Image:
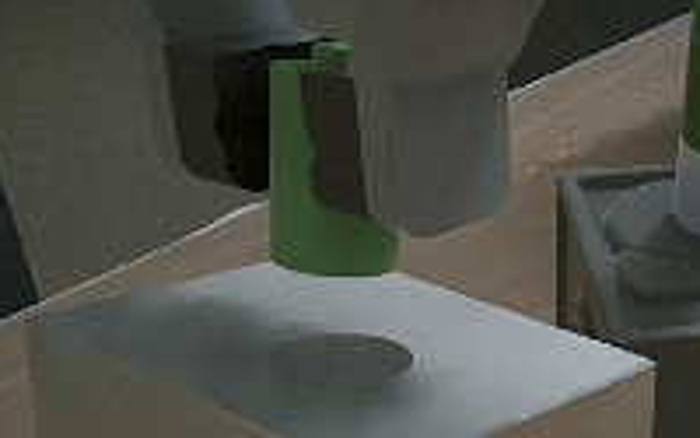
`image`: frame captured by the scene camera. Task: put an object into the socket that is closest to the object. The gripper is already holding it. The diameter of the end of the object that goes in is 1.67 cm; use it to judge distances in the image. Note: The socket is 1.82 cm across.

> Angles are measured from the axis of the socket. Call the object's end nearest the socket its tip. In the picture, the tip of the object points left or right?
left
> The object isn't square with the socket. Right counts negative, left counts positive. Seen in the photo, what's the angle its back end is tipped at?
-4.7°
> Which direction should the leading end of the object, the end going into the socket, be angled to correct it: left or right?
right
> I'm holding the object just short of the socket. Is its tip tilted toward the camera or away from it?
Toward the camera.
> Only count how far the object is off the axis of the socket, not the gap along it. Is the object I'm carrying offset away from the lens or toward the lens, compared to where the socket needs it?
It's offset away from the lens.
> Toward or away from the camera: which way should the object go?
Toward the camera
